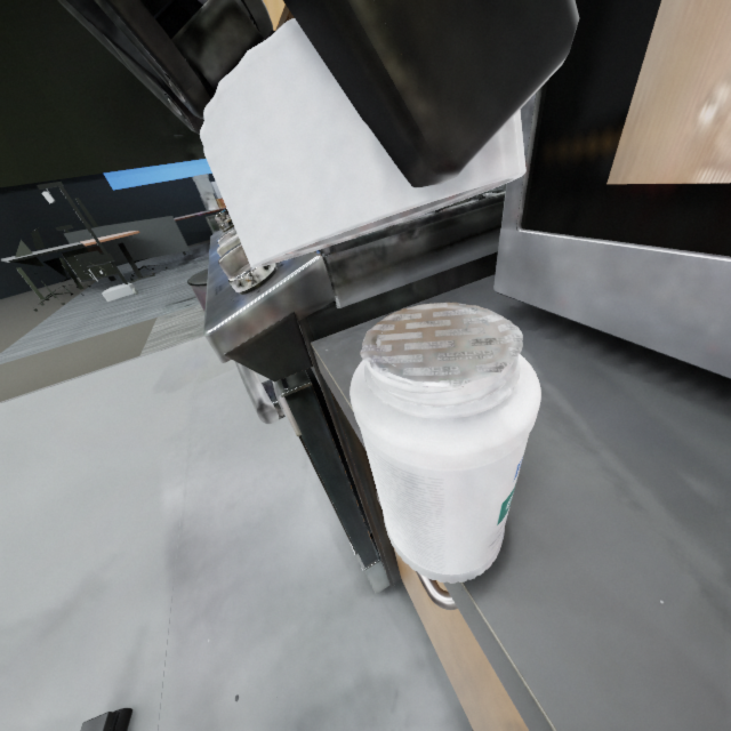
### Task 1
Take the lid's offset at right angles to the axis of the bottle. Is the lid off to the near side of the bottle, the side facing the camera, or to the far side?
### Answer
near
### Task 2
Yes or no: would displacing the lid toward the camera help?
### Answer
No
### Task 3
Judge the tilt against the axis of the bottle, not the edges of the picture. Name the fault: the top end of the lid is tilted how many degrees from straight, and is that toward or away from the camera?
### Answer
11.0 degrees away from the camera
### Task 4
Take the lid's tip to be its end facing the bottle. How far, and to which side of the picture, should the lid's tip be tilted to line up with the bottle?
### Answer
9.1° to the left
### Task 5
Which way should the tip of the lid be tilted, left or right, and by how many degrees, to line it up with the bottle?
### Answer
Left, 9.1 degrees
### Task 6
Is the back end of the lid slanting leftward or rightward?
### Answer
It slants leftward.
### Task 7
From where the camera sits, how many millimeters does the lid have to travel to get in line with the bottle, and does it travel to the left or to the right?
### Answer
11.2 mm, to the right
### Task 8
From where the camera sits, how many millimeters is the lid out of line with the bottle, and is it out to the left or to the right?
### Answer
11.2 mm, to the left
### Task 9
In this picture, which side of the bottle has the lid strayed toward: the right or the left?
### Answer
It has strayed toward the left.
